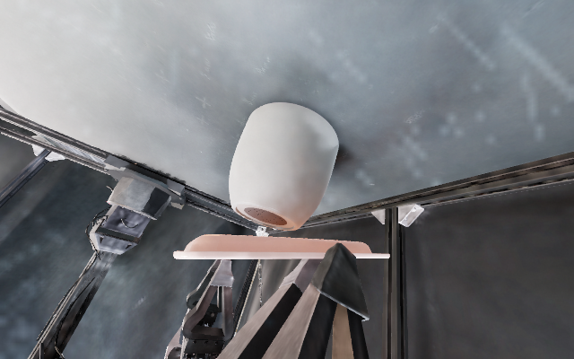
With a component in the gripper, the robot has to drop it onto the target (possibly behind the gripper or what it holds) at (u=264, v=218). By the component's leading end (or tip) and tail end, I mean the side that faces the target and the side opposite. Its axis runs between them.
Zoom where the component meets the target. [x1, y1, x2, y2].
[110, 40, 410, 340]
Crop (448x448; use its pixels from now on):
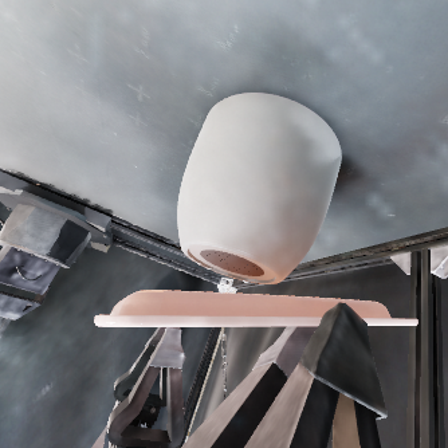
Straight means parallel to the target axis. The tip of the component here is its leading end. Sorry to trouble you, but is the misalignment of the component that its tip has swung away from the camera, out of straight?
No
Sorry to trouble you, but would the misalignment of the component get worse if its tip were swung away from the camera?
No
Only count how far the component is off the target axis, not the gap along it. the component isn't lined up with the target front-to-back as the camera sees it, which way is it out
back, away from the camera
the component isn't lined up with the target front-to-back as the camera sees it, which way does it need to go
forward, toward the camera
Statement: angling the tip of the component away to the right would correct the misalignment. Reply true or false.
true
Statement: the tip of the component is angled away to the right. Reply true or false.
false
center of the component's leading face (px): [220, 303]
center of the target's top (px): [231, 266]
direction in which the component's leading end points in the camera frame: [0.01, -0.93, 0.37]
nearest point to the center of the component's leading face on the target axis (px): [219, 300]
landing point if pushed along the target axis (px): [231, 271]
